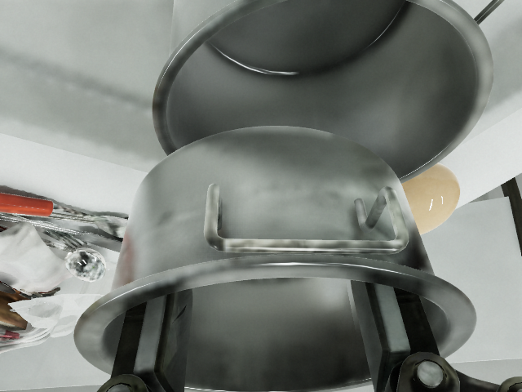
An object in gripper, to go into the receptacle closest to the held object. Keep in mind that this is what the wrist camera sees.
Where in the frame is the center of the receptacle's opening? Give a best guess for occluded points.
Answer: [318, 129]
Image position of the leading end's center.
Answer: [267, 214]
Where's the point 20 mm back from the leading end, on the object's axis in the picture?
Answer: [270, 269]
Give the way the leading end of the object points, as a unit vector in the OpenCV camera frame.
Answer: [-0.03, -0.80, 0.60]
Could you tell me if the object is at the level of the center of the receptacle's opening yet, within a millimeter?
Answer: No
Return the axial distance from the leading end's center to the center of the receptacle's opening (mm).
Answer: 14.7
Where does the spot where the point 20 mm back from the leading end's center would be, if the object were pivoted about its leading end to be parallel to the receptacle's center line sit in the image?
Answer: [271, 272]
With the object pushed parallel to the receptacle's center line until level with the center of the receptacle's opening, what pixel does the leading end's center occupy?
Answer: [265, 176]
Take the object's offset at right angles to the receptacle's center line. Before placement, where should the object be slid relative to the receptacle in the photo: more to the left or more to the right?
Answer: It should be slid more to the right.
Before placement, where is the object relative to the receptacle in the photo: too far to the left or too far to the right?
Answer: It's too far to the left.
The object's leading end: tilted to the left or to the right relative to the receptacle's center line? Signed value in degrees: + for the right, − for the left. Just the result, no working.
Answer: 0.0
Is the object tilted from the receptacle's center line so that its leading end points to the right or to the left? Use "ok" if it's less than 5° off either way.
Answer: ok
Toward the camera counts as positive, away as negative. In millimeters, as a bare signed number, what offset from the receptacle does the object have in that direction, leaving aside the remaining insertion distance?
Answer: -22.8
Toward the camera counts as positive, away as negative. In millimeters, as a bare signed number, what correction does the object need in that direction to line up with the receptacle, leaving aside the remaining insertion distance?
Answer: 22.8
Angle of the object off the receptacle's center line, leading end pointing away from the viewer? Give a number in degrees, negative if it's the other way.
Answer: 6.7
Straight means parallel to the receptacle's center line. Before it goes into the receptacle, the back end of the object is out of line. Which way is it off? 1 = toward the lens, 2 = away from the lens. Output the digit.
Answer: 1
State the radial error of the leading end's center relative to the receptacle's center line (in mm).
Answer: 29.2
